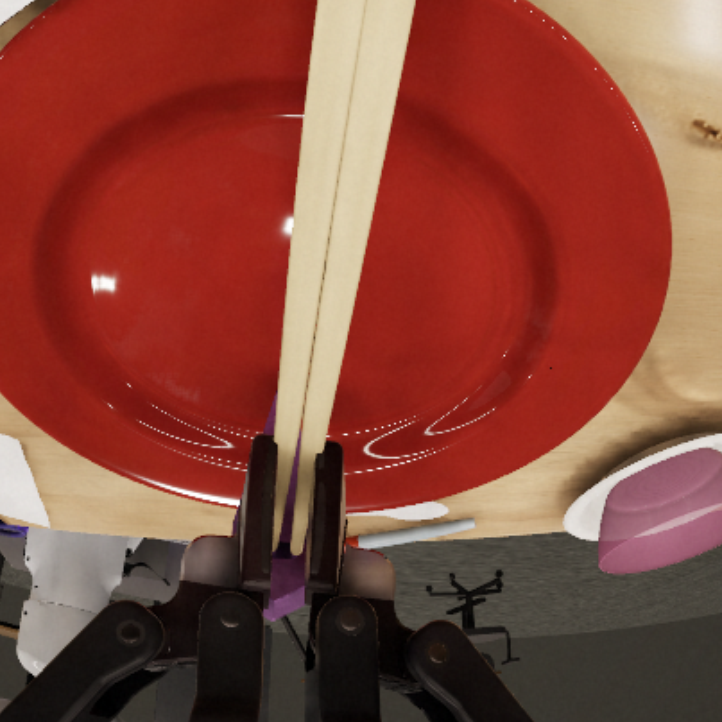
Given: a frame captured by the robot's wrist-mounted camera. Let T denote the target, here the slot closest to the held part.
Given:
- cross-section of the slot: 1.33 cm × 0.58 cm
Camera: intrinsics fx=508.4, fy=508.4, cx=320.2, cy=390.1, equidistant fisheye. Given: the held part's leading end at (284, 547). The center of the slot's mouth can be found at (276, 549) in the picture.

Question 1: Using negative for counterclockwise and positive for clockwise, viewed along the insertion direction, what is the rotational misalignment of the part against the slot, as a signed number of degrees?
+6.5°
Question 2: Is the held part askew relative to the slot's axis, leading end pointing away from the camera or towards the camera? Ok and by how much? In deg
Towards, 10.1°
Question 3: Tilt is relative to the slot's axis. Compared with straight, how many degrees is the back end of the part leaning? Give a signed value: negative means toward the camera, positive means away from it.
+10.1°
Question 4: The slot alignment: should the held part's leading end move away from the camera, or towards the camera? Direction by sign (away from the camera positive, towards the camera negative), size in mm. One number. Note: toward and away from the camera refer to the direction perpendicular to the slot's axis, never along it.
0.4
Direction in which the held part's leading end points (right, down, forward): [-0.12, 0.72, 0.68]
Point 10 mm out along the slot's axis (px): (277, 539)
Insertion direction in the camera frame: [-0.11, 0.59, 0.80]
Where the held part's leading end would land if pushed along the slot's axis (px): (283, 551)
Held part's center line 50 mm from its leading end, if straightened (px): (294, 477)
